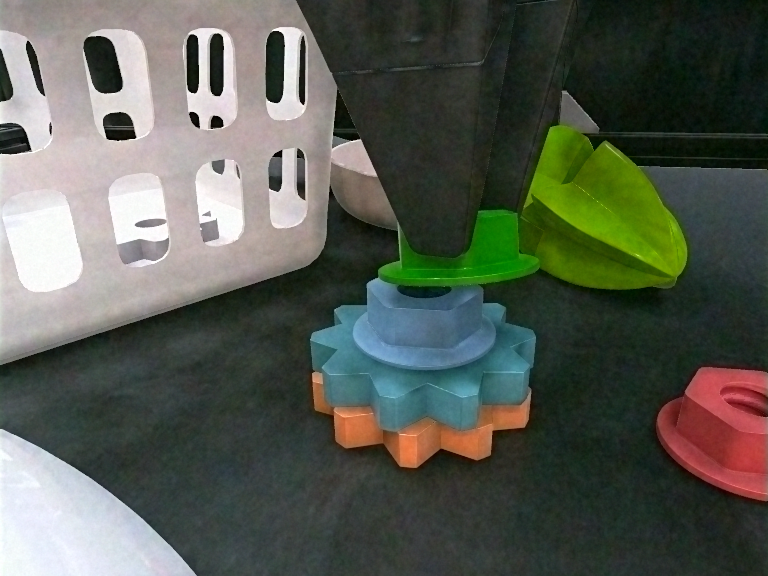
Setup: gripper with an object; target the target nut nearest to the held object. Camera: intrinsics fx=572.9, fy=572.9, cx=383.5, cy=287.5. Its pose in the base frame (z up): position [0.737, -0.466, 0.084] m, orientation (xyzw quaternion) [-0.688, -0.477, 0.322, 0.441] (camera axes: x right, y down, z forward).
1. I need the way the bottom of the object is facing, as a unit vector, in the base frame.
[0.24, -0.02, -0.97]

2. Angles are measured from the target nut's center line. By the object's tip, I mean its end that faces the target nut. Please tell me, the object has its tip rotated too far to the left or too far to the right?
Too far to the right.

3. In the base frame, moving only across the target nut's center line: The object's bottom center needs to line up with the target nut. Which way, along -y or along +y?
-y
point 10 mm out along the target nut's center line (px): (424, 245)
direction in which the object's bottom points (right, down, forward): [0.08, 0.98, 0.18]

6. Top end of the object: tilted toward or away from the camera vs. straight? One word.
away

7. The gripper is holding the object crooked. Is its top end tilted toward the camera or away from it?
away
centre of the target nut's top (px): (424, 286)

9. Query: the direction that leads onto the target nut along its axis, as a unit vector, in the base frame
[0.00, 0.00, -1.00]

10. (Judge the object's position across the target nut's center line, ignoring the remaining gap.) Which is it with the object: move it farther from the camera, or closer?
Move it farther from the camera, 6.2 mm.

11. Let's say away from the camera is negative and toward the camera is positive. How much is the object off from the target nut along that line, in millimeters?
+6.2 mm

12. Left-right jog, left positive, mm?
7.3 mm

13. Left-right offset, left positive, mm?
-7.3 mm
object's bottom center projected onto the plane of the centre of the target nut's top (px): (456, 298)
